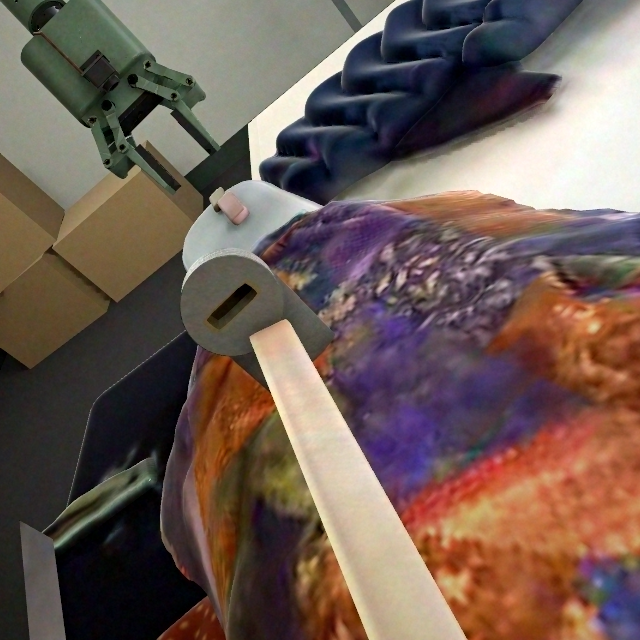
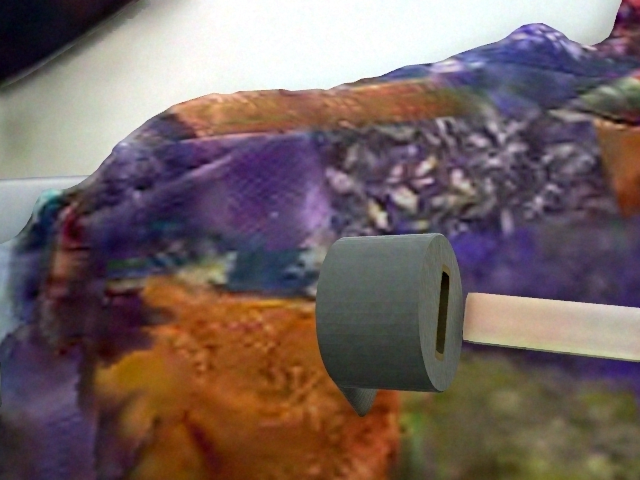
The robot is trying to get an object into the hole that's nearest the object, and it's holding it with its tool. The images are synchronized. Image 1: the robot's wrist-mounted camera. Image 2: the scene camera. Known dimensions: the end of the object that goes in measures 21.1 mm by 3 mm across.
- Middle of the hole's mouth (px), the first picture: (232,306)
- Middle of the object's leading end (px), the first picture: (268,328)
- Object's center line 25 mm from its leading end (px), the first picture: (278,348)
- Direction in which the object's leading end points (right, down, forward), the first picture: [-0.24, -0.36, 0.90]
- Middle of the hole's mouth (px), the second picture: (442,312)
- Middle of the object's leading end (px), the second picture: (463,316)
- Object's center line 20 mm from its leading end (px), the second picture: (523,322)
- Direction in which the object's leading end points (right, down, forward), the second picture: [-0.95, -0.07, 0.30]
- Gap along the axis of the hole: 1 mm
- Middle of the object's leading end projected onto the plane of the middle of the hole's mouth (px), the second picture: (460,316)
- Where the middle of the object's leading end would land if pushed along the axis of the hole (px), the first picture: (268,328)
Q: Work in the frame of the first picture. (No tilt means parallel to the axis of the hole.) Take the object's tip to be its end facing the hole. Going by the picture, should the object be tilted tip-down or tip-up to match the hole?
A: tip-down
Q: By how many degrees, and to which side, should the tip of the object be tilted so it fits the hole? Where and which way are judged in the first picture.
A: 5° to the right
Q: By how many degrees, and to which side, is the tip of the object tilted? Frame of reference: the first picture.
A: 5° to the left
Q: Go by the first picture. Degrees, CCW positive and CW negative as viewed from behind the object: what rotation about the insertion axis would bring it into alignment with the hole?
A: 20°
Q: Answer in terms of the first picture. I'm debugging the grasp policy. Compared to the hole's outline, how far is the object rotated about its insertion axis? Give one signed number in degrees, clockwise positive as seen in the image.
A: 20°
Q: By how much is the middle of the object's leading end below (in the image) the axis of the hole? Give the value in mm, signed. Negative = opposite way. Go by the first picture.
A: 11
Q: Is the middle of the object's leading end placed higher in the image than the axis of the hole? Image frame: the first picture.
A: No
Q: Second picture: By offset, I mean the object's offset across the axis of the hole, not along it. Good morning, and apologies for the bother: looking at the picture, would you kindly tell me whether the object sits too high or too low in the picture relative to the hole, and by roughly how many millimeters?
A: Too low, by 1 mm
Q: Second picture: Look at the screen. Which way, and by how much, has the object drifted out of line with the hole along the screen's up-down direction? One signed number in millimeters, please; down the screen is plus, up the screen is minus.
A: +1 mm
